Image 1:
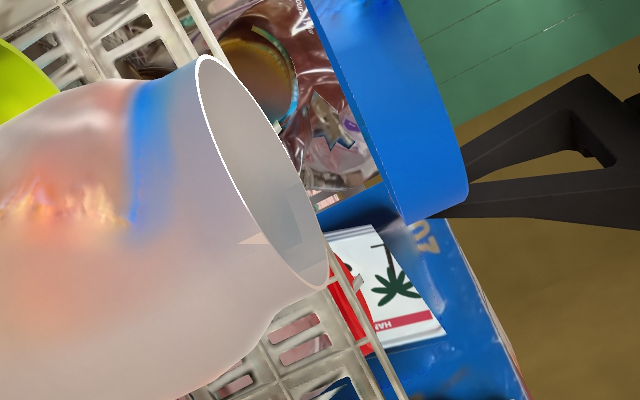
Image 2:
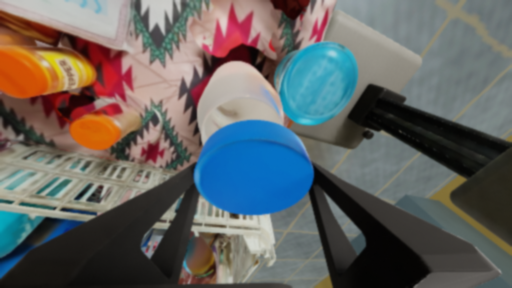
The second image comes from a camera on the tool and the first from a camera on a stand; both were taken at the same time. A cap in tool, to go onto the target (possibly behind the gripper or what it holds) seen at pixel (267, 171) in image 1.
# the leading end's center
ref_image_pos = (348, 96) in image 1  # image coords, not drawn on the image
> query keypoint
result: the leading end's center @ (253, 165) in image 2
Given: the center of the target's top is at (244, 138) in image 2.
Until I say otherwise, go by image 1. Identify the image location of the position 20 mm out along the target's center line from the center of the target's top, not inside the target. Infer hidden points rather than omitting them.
(331, 138)

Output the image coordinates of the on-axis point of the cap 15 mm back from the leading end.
(398, 73)

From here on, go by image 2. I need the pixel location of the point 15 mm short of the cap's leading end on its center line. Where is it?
(254, 181)

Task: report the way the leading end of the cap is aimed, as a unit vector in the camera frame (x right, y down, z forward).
[-0.02, -0.61, 0.79]

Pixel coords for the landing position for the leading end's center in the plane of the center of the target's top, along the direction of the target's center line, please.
(250, 144)

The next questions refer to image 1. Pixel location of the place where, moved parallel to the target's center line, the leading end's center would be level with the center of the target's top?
(257, 144)

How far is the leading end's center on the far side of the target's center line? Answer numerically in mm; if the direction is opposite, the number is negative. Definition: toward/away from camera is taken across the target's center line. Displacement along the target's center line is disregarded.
4.3

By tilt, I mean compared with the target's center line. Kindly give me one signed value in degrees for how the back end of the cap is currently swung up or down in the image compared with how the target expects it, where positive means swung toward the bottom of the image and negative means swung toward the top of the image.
+3.2°

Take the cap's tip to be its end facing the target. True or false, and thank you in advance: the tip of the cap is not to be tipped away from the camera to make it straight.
False

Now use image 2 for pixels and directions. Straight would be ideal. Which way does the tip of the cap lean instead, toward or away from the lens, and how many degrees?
Toward the lens, 4.2°

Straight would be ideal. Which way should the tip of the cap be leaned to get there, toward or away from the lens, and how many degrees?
Away from the lens, 4.2°

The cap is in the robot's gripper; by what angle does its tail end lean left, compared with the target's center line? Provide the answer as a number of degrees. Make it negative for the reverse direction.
6.5

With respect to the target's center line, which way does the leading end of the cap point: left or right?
right
